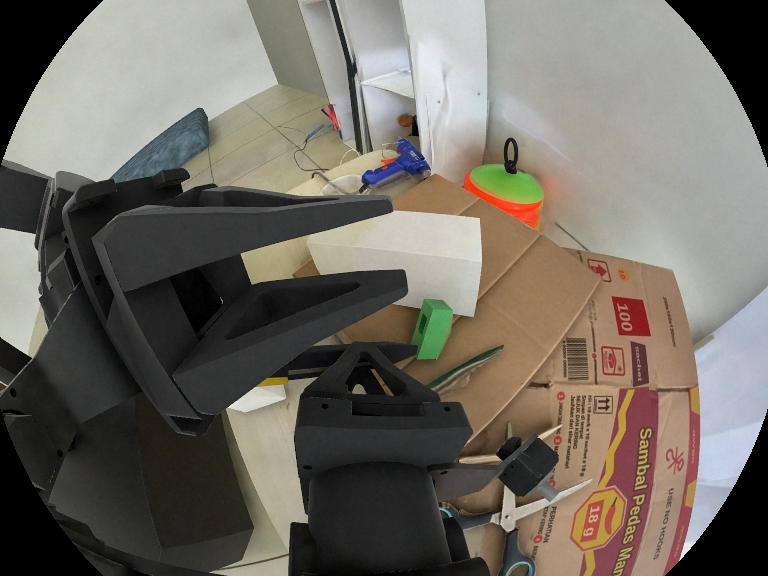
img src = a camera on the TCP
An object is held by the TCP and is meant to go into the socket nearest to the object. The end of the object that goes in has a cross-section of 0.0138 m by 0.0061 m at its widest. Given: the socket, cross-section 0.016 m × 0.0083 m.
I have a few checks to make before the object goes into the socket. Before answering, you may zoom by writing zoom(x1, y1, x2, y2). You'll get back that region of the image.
zoom(370, 280, 480, 390)
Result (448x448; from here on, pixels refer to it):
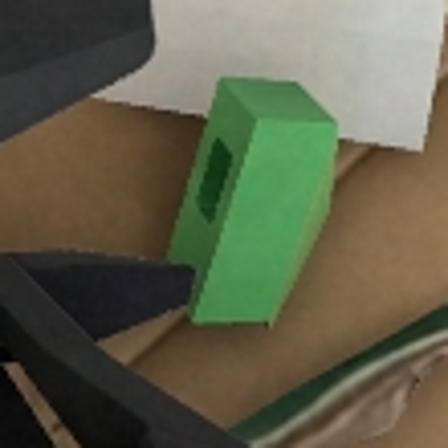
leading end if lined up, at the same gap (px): (192,180)
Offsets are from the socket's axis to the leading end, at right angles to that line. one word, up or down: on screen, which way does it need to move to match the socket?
up
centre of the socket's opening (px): (213,180)
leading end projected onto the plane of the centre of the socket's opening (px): (213,283)
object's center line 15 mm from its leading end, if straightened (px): (120,284)
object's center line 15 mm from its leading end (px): (122,294)
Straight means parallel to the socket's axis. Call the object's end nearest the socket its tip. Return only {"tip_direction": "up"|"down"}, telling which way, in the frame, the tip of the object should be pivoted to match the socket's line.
{"tip_direction": "down"}
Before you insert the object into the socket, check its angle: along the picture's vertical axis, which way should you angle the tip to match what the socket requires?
Down
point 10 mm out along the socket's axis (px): (167,179)
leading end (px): (191,284)
